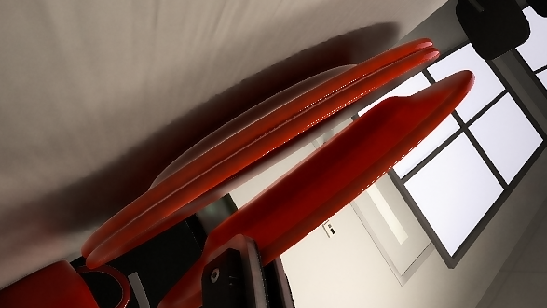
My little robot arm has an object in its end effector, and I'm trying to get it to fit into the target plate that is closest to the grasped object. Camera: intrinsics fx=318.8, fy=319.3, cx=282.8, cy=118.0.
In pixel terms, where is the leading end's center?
x=299, y=163

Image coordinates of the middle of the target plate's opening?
x=276, y=159

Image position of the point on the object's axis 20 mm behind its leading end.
x=314, y=184

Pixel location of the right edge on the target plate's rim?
x=413, y=75

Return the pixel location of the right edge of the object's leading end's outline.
x=383, y=99

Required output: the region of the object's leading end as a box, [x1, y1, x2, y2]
[206, 95, 389, 235]

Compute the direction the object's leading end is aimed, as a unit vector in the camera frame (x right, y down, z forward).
[-0.60, -0.79, 0.13]

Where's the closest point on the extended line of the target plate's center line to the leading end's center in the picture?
x=284, y=173

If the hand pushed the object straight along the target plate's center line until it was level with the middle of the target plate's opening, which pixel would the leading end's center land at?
x=291, y=151

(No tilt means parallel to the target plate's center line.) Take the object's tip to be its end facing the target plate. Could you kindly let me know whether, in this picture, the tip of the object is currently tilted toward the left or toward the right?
The tip is tilted toward the left.

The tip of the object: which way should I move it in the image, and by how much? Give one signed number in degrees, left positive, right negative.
-6°

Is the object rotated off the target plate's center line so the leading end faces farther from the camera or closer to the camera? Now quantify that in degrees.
0°

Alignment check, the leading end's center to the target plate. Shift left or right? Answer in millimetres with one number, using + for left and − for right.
13.3

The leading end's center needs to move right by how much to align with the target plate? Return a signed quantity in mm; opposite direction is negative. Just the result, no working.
-13.3
